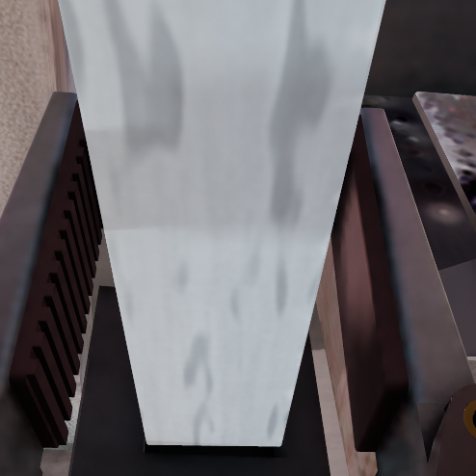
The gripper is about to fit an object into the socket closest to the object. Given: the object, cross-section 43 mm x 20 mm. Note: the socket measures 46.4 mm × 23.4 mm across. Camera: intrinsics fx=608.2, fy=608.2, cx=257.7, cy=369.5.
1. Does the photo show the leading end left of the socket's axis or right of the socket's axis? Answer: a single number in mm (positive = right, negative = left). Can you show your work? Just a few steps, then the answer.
Leading end at (215, 418), socket at (216, 425)
Gap along the axis ≈ 4.0 mm
Pushed straight in, it lands at (213, 425)
Its miss has a component of 2.1 px left
Scale that way ≈ 3.0 px/mm
Offset = 2.1 / 3.0 = 0.7 mm
So: -0.7
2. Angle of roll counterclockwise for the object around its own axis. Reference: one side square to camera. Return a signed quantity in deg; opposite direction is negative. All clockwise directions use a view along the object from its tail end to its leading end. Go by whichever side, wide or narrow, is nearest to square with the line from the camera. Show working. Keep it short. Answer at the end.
Across its leading end, its midline runs from (148, 417) to (280, 419)
Square to the camera, that would run from (148, 417) to (280, 419)
So it's rolled about 0°
So: 0
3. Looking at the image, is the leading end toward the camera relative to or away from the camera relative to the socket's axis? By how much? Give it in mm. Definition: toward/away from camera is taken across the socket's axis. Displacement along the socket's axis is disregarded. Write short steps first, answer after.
Leading end at (215, 418), socket at (216, 425)
Gap along the axis ≈ 4.0 mm
Pushed straight in, it lands at (213, 425)
Its miss has a component of 0.7 px toward the camera
Scale that way ≈ 2.46 px/mm
Offset = 0.7 / 2.46 = 0.3 mm
So: 0.3 mm toward
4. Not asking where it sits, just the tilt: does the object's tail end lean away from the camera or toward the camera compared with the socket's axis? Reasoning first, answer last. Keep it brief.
If it were straight, the object would be seen about 36° from end-on
It's seen about 28° from end-on
Its tail end leans 36 - 28 = 8° toward the camera, so its leading end points away from the camera
So: toward
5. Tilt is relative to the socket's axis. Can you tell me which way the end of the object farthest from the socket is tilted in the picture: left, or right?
Left
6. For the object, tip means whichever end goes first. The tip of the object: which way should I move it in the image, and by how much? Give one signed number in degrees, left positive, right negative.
4°
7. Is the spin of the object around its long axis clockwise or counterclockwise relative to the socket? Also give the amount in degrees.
1° clockwise
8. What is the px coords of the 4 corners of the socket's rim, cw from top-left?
(147, 393), (281, 400), (287, 458), (143, 452)
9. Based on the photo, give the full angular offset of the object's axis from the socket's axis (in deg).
10
